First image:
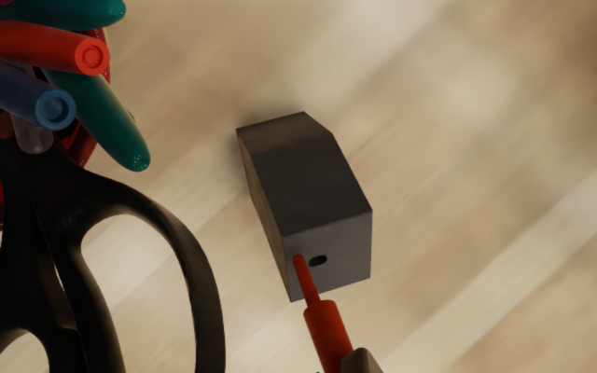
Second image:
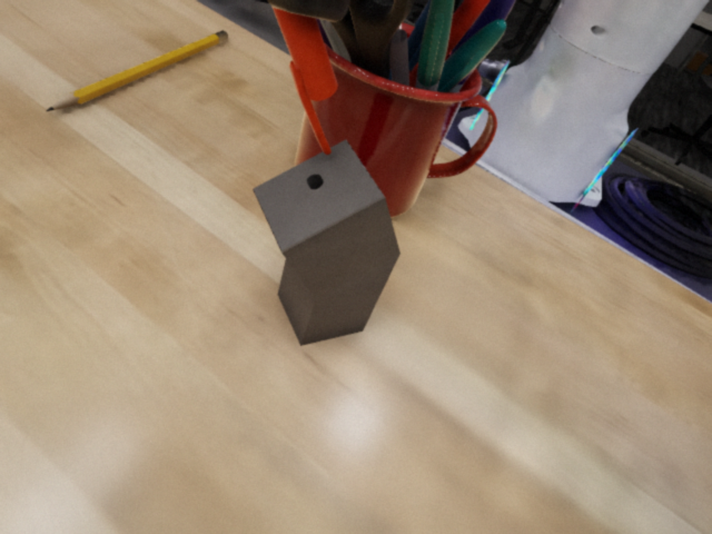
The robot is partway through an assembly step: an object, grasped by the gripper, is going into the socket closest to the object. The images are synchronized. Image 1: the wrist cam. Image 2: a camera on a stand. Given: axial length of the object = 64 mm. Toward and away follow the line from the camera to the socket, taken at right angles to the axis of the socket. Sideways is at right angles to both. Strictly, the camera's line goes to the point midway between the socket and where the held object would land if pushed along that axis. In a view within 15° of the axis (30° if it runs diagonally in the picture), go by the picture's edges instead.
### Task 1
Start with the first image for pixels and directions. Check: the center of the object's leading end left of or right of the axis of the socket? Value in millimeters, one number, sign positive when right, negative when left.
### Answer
-5.4

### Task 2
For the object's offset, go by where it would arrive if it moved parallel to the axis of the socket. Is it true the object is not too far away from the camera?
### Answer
Yes

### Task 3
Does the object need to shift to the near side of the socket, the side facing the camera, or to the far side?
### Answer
far

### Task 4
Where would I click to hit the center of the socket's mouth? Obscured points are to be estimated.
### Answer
[317, 260]

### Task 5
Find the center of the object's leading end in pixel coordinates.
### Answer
[296, 255]

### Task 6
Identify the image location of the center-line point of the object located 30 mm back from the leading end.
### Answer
[328, 341]

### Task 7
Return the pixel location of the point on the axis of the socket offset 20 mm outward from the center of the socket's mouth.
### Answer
[339, 313]

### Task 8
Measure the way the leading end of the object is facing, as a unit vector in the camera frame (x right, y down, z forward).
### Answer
[-0.29, -0.71, 0.65]

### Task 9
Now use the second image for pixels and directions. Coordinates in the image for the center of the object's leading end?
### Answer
[327, 152]

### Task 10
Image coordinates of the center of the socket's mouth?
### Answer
[315, 181]

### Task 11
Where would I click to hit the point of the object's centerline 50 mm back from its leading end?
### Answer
[268, 5]

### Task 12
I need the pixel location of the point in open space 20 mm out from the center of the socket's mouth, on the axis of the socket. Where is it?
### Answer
[294, 138]

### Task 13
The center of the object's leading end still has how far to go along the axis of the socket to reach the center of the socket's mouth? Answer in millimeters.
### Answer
1.6 mm

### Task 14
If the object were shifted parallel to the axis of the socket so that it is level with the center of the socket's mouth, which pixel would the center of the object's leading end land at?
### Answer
[329, 156]

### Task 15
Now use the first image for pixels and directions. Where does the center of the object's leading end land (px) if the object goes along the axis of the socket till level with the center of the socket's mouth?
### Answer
[294, 251]

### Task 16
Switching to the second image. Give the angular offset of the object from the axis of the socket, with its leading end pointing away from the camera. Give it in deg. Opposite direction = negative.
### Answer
-1
